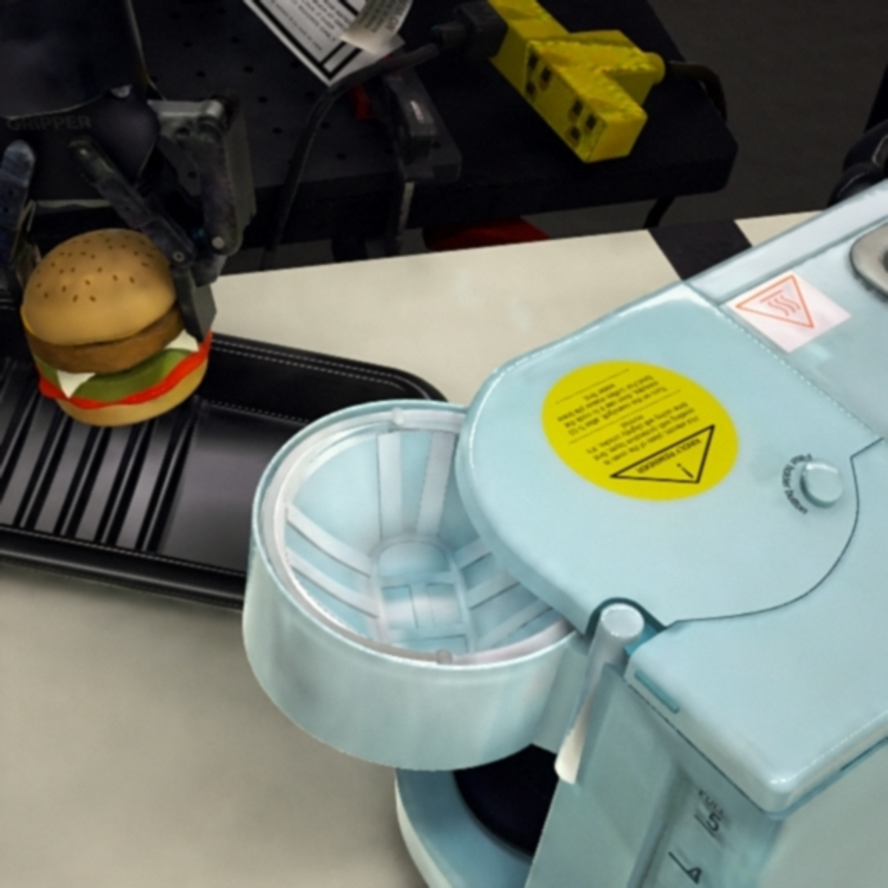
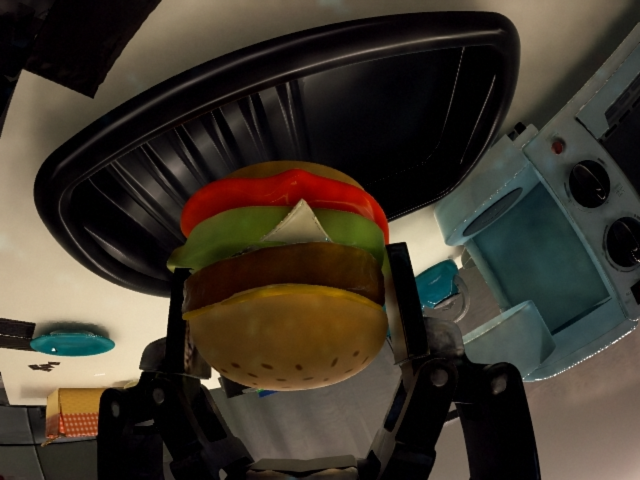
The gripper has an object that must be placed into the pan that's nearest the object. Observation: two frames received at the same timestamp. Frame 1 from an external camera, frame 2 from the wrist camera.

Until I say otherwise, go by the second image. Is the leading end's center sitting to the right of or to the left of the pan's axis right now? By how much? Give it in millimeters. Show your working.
Leading end at (287, 219), pan at (321, 188)
Gap along the axis ≈ 18.5 mm
Pushed straight in, it lands at (273, 186)
Its miss has a component of 42.6 px left
Scale that way ≈ 2.18 px/mm
Offset = 42.6 / 2.18 = 19.5 mm
So: Left, 19.5 mm
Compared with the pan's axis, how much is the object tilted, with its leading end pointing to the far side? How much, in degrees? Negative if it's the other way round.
5
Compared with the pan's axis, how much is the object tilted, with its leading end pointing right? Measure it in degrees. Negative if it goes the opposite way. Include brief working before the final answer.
Leading end at (287, 219)
50 mm back along its center line: (291, 346)
If it were straight, that would be at (337, 336)
The difference has a component of 43.9 px left
At about 2.92 px/mm, that's 43.9 / 2.92 = 15.0 mm
Its tail end leans asin(15.0 / 50) = 17° that way, so its leading end points right
So: 17
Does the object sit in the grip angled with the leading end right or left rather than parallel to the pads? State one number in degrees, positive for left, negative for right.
-1
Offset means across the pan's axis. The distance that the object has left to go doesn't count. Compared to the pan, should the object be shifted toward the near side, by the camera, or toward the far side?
Toward the far side, 17.2 mm.
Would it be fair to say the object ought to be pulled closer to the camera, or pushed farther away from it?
pushed
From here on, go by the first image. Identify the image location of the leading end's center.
(129, 377)
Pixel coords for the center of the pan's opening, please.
(168, 442)
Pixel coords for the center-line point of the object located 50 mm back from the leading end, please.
(98, 282)
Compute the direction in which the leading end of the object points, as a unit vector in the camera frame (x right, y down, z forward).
[0.16, 0.76, 0.63]
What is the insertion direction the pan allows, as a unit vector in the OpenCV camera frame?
[-0.14, 0.70, 0.70]
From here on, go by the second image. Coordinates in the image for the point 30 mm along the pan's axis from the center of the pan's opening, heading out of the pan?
(347, 238)
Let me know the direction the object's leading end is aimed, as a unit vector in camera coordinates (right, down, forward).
[-0.08, -0.88, 0.47]
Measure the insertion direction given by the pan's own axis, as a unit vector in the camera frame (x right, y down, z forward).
[-0.38, -0.82, 0.43]
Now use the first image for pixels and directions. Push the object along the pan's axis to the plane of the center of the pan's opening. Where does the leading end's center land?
(128, 408)
